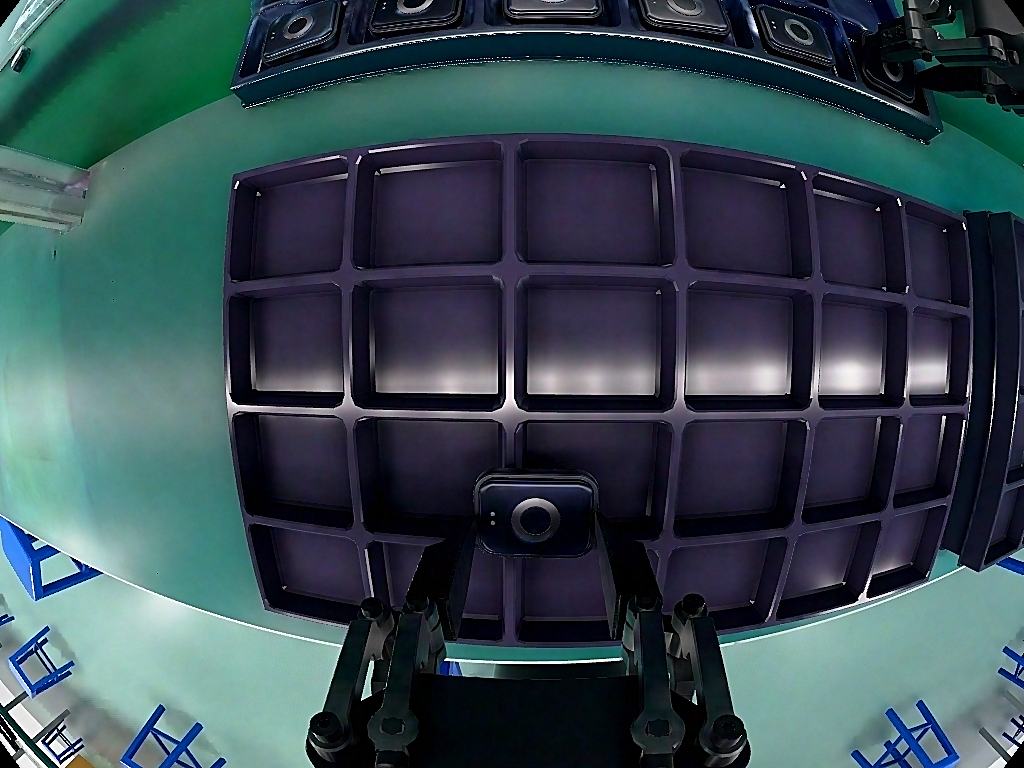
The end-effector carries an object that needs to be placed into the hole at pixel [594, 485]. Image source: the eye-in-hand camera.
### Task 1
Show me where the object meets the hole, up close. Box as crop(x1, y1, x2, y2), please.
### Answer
crop(270, 328, 710, 768)
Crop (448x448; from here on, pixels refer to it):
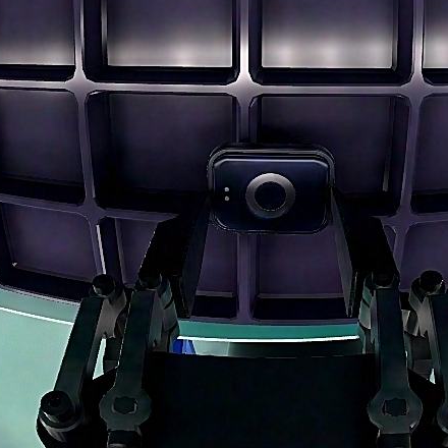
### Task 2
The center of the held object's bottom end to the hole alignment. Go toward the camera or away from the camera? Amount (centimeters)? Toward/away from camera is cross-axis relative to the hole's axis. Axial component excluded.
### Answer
toward, 0.6 cm
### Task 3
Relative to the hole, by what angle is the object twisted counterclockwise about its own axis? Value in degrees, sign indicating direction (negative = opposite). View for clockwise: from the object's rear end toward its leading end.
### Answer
0
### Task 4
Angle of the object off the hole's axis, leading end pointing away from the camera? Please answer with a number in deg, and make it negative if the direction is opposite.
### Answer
0
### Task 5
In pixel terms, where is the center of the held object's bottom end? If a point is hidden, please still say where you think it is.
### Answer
[270, 185]
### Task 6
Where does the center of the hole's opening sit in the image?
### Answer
[329, 160]
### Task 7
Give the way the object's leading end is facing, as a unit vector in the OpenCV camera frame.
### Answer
[0.07, -0.11, 0.99]
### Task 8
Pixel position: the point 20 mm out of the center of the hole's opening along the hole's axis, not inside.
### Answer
[336, 177]
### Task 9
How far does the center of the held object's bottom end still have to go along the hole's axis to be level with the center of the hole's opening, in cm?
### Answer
0.3 cm
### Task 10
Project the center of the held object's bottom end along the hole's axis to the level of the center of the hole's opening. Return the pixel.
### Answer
[270, 183]
